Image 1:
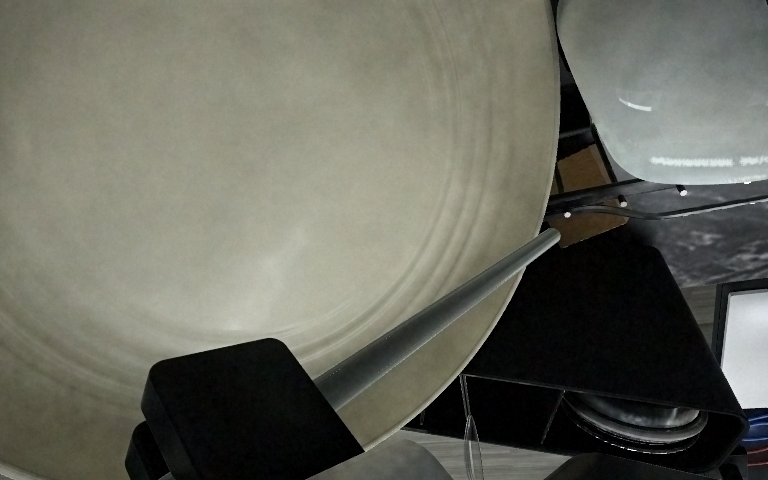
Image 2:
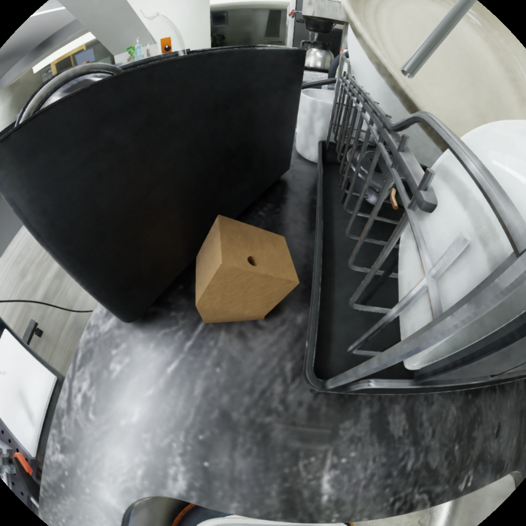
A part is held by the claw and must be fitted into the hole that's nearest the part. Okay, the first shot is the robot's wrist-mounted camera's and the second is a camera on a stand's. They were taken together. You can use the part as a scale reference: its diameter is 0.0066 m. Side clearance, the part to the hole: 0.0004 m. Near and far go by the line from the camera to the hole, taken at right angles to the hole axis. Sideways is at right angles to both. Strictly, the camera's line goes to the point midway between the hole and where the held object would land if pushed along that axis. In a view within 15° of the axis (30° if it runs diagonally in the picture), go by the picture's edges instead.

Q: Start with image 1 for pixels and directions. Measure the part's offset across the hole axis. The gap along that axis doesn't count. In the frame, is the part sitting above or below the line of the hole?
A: Above
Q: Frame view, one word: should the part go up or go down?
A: down
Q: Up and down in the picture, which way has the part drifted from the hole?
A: Up
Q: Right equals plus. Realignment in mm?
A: 2 mm
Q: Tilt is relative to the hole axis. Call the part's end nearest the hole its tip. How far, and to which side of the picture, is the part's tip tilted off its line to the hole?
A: 2° to the right
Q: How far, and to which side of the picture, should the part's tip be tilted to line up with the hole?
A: 2° to the left
